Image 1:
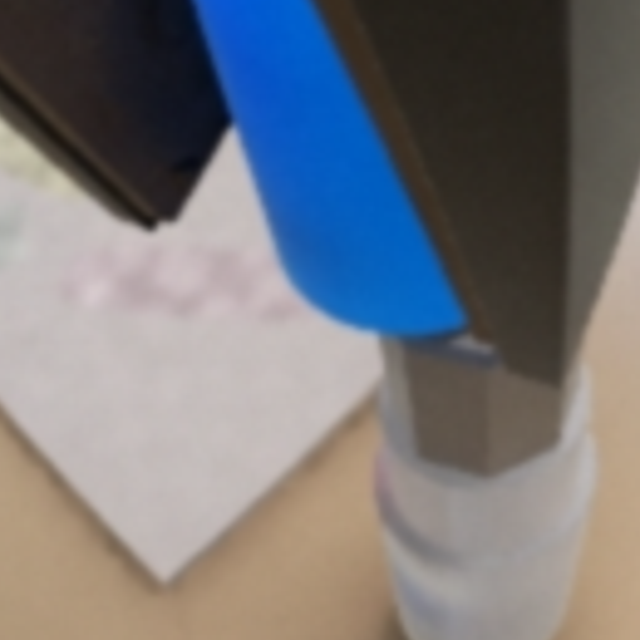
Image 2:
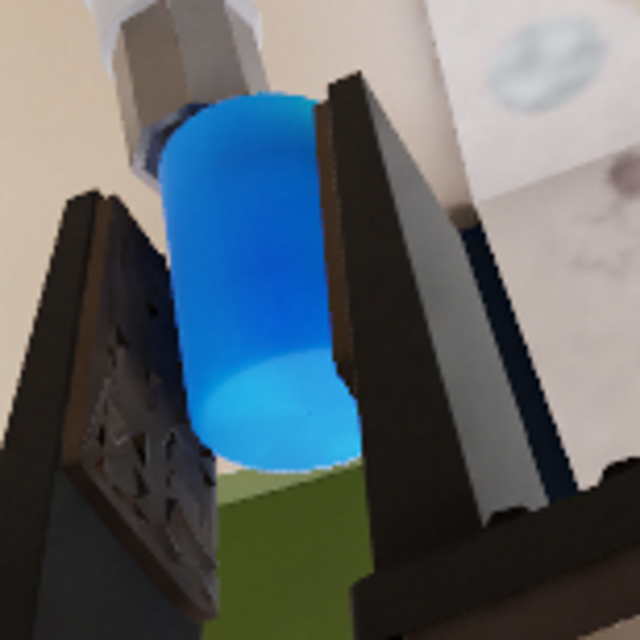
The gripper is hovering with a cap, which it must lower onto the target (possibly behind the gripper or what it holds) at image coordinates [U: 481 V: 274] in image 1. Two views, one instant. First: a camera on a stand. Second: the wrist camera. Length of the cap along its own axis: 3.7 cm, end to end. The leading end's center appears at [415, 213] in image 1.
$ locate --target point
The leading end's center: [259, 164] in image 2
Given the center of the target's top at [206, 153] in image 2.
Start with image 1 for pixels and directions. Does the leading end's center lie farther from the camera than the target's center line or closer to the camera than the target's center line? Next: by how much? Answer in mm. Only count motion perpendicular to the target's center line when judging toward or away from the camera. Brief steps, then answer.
Image 1: leading end at [415, 213], target at [481, 274]
Image 2: leading end at [259, 164], target at [206, 153]
Let g be the gap along the axis, d the offset away from image 1's camera, and s the offset to the right in image 1
s ≈ -5.1 mm
In image 1 it looks 5.4 mm out along the axis: 0.62 g + 0.78 d + 0.04 s = 5.4
In image 2 it looks 5.8 mm across the axis (right is positive): 0.74 d - 0.67 s = 5.8
Solving: g = 5.0 mm, d = 3.2 mm
Final answer: Farther, 3.2 mm
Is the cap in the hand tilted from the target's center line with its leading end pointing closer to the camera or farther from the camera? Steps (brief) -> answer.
Leading end at [415, 213]
10 mm back along its center line: [404, 131]
If it were straight, that would be at [403, 124]
The difference has a component of 6.6 px closer to the camera
At about 8.91 px/mm, that's 6.6 / 8.91 = 0.7 mm
Its tail end leans asin(0.7 / 10) = 4° that way, so its leading end points farther from the camera
Final answer: Farther
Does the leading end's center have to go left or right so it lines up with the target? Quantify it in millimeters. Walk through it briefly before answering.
Leading end at [415, 213], target at [481, 274]
Gap along the axis ≈ 5.0 mm
Pushed straight on, it lands at [420, 251]
Its miss has a component of 58.9 px left
Scale that way ≈ 11.65 px/mm
Offset = 58.9 / 11.65 = 5.1 mm
Final answer: Right, 5.1 mm
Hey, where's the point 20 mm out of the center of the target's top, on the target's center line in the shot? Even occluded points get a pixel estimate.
[469, 94]
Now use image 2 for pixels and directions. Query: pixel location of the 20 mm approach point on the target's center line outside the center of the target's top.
[237, 279]
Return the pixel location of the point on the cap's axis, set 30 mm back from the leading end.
[298, 360]
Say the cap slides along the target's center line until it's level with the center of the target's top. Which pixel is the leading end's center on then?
[251, 134]
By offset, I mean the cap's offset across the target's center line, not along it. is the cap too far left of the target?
no
